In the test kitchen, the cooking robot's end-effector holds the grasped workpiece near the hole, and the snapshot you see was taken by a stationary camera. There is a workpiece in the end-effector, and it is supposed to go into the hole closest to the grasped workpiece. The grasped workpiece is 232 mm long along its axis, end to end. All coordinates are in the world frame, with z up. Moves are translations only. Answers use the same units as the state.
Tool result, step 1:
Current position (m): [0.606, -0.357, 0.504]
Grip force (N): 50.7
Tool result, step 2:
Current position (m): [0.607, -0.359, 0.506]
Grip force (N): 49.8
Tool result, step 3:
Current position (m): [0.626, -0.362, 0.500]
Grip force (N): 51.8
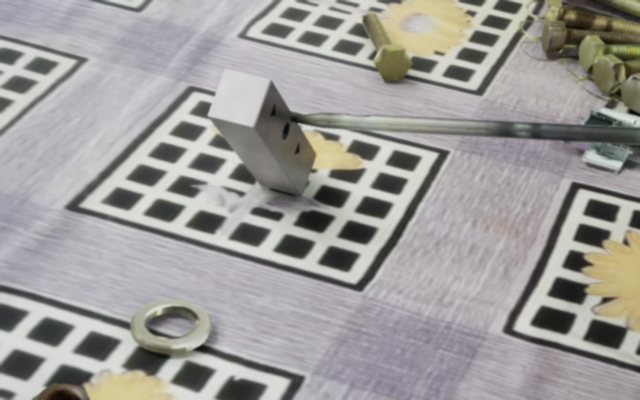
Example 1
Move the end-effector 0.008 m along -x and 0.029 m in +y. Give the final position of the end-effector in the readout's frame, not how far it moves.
[0.618, -0.333, 0.500]
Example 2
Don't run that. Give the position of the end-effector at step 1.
[0.606, -0.357, 0.504]
